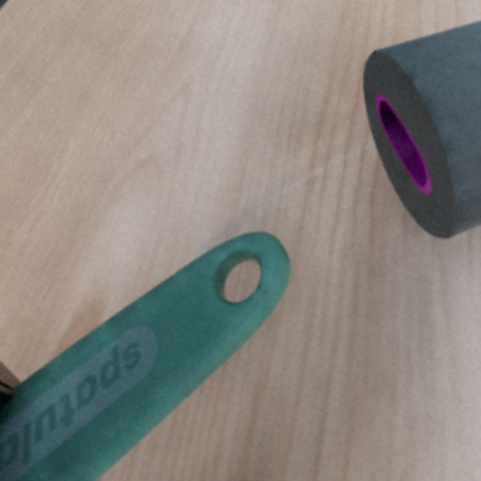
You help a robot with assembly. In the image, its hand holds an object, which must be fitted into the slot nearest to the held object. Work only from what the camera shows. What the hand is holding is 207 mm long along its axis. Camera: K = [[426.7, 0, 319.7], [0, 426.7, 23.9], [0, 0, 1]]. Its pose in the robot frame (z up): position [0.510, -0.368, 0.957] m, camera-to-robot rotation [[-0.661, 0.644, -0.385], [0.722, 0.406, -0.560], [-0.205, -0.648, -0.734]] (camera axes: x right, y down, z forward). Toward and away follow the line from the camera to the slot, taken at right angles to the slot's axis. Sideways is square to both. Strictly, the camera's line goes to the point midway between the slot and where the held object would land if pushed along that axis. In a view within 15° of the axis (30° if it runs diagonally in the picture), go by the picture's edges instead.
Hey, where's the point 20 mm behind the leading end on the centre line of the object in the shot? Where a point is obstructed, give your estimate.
[177, 332]

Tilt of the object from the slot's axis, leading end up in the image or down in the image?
up

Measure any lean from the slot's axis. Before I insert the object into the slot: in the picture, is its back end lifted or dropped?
Dropped

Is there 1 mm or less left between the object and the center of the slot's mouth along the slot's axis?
no

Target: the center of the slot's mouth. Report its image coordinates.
[400, 140]

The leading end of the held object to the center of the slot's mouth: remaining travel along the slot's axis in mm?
25.5 mm

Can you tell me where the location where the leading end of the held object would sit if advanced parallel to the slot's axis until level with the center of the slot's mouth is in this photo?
[415, 196]

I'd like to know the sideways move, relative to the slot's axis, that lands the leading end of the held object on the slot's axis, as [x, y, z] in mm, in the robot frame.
[-4.9, -6.2, 7.4]

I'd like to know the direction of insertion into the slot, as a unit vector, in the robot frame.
[-0.87, 0.45, -0.21]

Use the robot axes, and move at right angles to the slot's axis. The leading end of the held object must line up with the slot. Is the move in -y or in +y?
-y

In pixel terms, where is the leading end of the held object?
[283, 247]

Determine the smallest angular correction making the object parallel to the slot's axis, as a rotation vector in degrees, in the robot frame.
[0, -7, -16]

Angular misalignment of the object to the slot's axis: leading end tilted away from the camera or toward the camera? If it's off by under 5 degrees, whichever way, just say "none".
none

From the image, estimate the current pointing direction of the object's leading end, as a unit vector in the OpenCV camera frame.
[0.80, -0.49, 0.35]

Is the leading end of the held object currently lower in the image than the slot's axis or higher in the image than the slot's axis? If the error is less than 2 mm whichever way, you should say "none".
lower

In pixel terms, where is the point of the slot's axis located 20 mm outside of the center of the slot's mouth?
[298, 175]

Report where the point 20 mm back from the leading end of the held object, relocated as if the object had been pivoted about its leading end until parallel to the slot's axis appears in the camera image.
[165, 292]
